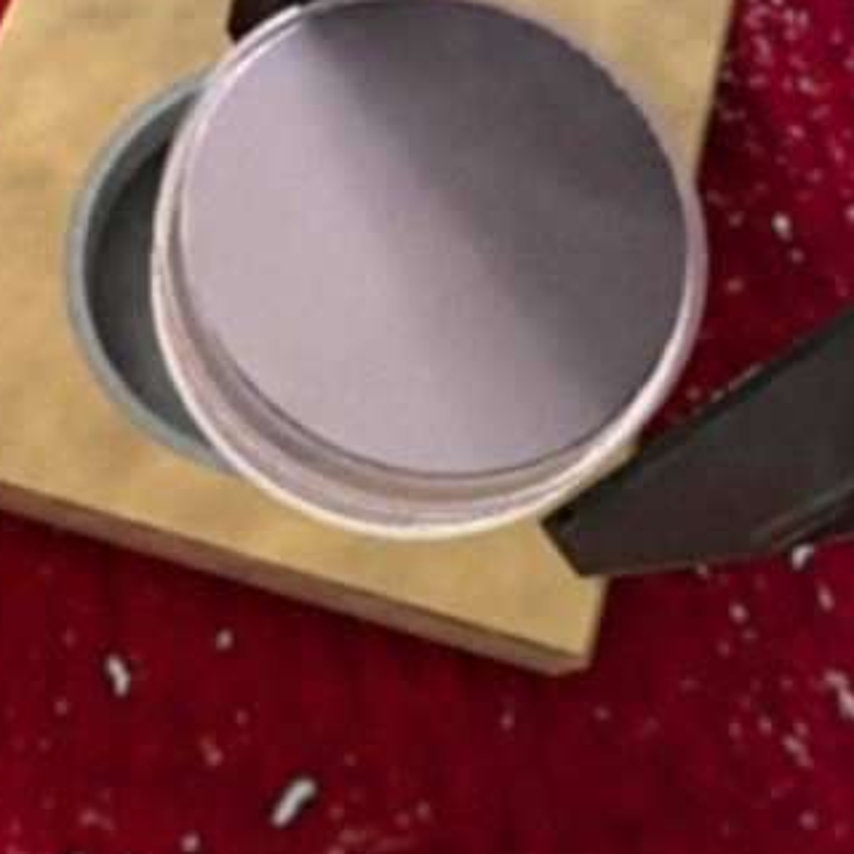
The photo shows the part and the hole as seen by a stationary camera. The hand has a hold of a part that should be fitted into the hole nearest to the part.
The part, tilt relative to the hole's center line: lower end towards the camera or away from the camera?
Towards
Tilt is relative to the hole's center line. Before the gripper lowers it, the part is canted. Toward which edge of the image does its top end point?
Right
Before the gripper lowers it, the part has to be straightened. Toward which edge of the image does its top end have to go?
Left
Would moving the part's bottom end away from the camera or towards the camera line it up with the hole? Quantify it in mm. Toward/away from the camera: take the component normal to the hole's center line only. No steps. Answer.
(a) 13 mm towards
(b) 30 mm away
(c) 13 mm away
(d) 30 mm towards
c
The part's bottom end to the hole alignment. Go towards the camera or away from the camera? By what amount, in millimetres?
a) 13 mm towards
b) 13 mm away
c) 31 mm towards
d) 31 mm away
b
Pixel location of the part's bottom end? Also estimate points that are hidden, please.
(408, 282)
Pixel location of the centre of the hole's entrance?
(290, 254)
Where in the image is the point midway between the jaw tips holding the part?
(407, 277)
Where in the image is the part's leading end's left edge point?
(155, 243)
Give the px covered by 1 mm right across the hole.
10.0
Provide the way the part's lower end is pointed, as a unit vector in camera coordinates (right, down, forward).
[-0.19, 0.43, 0.88]
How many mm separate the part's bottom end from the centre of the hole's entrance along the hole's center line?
36 mm
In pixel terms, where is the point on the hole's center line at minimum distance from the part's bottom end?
(294, 114)
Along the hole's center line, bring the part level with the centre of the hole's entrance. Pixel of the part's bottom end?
(379, 389)
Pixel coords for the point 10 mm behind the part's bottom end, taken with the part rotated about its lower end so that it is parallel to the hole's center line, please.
(419, 240)
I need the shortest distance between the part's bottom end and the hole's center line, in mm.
16 mm
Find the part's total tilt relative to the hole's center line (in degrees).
6°
